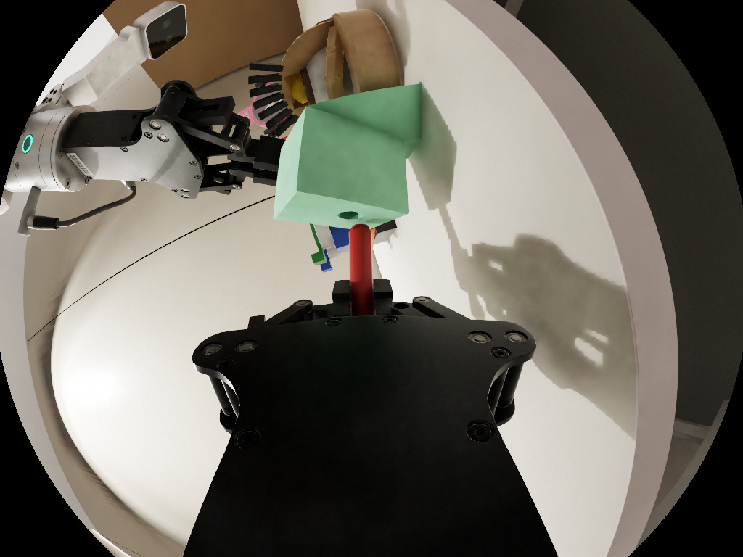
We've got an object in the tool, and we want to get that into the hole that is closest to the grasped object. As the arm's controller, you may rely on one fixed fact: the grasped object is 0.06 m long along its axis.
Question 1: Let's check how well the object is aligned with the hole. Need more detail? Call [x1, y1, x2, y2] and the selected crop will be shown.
[310, 190, 440, 320]
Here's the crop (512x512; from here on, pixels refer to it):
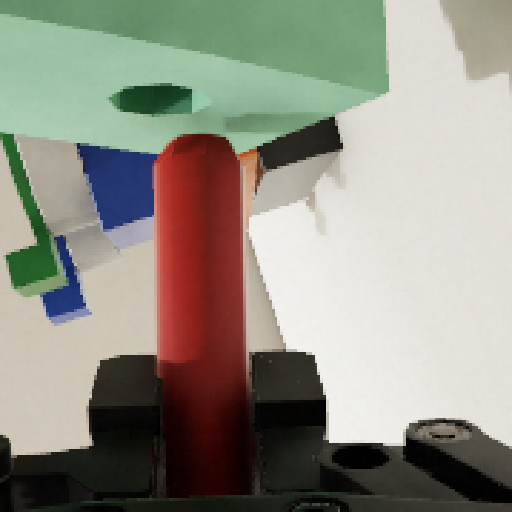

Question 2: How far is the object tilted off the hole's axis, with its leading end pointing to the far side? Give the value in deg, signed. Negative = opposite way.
+1

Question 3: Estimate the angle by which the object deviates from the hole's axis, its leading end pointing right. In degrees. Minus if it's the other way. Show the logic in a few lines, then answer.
Leading end at (199, 141)
30 mm back along its center line: (204, 395)
If it were straight, that would be at (200, 395)
The difference has a component of 4.3 px right
At about 8.73 px/mm, that's 4.3 / 8.73 = 0.5 mm
Its back end leans asin(0.5 / 30) = 1° that way, so its leading end points left
So: -1

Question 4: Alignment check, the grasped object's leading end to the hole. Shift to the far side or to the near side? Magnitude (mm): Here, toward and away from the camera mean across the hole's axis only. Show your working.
Leading end at (199, 141), hole at (159, 100)
Gap along the axis ≈ 2.2 mm
Pushed straight in, it lands at (199, 124)
Its miss has a component of 23.6 px to the far side
Scale that way ≈ 2.63 px/mm
Offset = 23.6 / 2.63 = 9.0 mm
So: 9.0 mm to the near side

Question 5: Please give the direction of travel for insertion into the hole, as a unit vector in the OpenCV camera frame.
[-0.01, -1.00, 0.08]

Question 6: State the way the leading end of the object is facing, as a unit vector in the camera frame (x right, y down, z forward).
[-0.03, -1.00, 0.10]

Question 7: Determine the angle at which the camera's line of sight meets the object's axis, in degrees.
73
